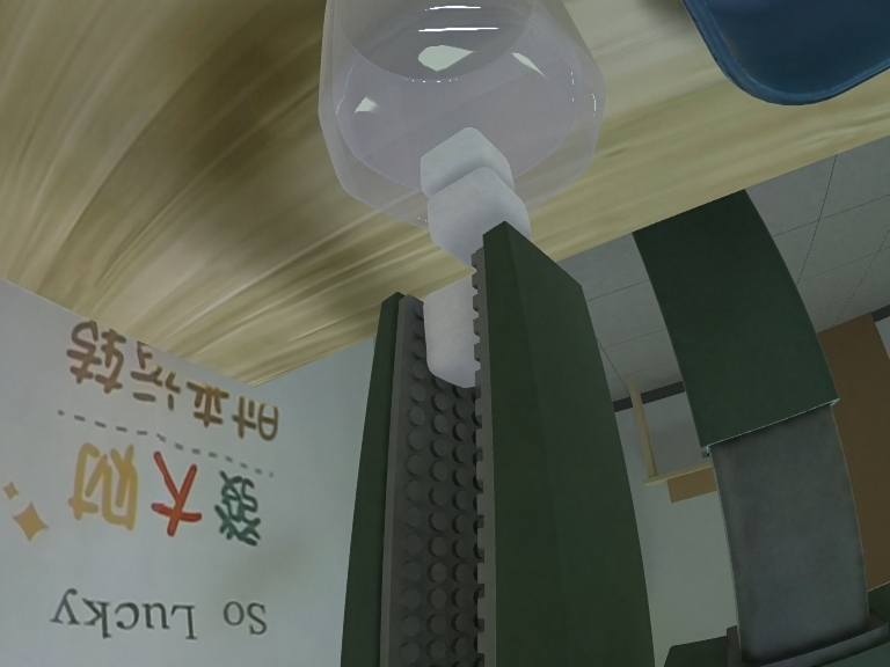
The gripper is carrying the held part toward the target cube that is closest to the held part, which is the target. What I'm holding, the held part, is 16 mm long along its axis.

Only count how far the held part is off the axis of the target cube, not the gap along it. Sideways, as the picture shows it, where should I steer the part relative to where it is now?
Further right
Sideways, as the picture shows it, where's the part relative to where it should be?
Too far left
